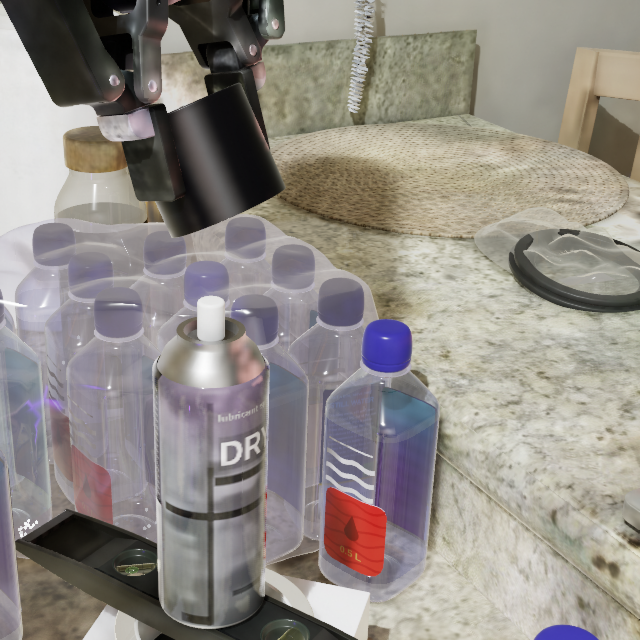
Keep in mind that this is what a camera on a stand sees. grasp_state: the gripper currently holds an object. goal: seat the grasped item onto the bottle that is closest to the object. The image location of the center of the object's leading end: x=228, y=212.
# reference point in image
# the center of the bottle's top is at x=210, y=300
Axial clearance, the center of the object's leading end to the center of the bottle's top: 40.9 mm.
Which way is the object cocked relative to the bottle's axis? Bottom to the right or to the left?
right

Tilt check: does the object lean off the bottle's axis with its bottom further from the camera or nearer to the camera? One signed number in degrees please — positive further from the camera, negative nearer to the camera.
-14.0

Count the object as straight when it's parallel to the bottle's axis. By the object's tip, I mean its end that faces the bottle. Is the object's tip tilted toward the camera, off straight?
Yes.

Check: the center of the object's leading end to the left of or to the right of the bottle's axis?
right

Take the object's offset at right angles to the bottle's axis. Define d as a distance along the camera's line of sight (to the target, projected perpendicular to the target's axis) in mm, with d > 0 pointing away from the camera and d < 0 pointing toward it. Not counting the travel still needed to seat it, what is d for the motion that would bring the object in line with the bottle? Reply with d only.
2.5

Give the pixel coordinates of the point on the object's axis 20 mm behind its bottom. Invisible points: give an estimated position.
x=208, y=167

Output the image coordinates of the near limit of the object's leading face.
x=223, y=221

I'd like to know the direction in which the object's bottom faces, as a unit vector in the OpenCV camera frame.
[0.39, 0.90, 0.21]

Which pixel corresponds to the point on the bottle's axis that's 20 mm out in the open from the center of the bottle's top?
x=210, y=257

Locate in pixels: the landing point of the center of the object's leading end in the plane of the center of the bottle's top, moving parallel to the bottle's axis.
x=228, y=302

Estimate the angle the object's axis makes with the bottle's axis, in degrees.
27.7°
